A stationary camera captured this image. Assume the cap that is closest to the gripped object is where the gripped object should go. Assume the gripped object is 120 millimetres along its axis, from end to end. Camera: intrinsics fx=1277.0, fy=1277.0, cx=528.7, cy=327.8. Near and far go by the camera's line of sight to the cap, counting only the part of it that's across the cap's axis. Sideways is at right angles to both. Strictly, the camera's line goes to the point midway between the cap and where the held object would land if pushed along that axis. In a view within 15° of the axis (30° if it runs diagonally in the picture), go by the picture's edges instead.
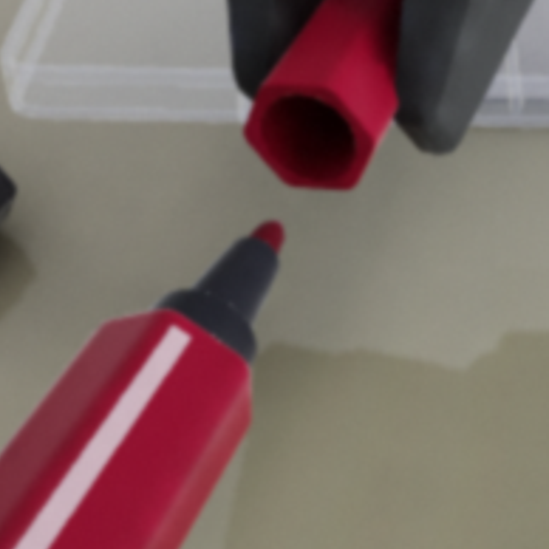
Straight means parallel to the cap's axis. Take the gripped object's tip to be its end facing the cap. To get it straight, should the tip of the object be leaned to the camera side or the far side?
Lean it 3° to the camera side.
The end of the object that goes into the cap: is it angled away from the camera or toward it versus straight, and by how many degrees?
Away from the camera, 3°
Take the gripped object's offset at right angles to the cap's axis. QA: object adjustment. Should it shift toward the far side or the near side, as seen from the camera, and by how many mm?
Far side, 3.3 mm
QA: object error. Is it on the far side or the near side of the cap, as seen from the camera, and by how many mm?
Near side, 3.3 mm
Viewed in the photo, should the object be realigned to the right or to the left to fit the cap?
Left
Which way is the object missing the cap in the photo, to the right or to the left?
It's missing it to the right.
